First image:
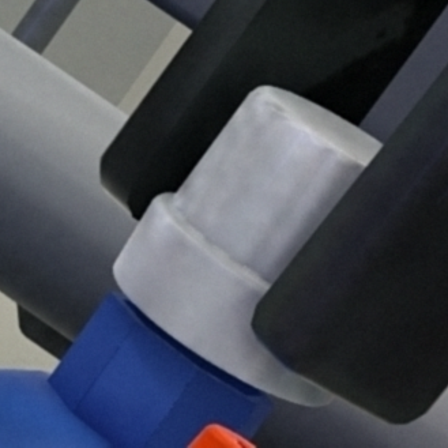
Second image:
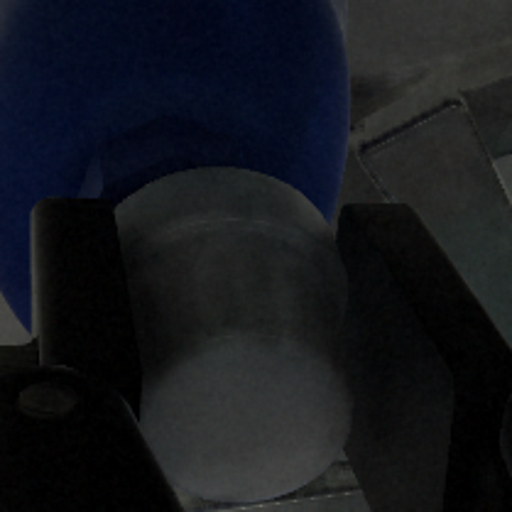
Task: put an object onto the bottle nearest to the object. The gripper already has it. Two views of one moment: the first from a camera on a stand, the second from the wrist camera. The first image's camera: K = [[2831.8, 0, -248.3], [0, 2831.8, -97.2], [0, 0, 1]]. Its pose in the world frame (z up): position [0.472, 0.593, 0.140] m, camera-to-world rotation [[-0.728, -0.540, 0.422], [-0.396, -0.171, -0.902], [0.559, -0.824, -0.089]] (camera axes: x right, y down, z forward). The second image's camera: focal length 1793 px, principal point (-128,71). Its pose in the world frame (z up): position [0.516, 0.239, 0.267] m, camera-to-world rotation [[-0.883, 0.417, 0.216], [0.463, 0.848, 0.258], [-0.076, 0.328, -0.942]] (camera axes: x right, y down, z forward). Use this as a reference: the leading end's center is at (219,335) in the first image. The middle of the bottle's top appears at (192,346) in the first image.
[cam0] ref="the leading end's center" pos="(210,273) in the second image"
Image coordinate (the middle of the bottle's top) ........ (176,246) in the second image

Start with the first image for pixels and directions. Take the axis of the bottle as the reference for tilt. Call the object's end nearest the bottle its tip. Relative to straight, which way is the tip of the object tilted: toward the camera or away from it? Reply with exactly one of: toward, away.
away
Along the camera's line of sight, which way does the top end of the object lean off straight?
Toward the camera
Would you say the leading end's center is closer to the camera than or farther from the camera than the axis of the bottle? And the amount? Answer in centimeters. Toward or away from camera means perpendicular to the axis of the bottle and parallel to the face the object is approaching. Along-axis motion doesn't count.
0.3 cm closer
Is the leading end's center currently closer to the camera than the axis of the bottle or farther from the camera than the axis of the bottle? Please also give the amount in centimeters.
0.3 cm closer
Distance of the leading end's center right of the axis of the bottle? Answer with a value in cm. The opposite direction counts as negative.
0.1
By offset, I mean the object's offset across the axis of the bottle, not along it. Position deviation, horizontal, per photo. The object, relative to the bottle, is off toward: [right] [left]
Right
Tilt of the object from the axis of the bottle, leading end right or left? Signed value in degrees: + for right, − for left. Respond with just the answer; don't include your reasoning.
3
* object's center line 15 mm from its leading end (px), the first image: (298,207)
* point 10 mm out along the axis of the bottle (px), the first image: (250,265)
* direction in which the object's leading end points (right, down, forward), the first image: [-0.48, 0.86, 0.19]
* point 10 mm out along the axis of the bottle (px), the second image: (185,291)
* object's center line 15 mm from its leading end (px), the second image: (231,364)
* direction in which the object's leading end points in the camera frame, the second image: [0.04, -0.45, 0.89]
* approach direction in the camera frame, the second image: [0.08, -0.33, 0.94]
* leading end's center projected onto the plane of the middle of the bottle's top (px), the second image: (207,260)
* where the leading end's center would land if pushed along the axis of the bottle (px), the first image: (202,358)
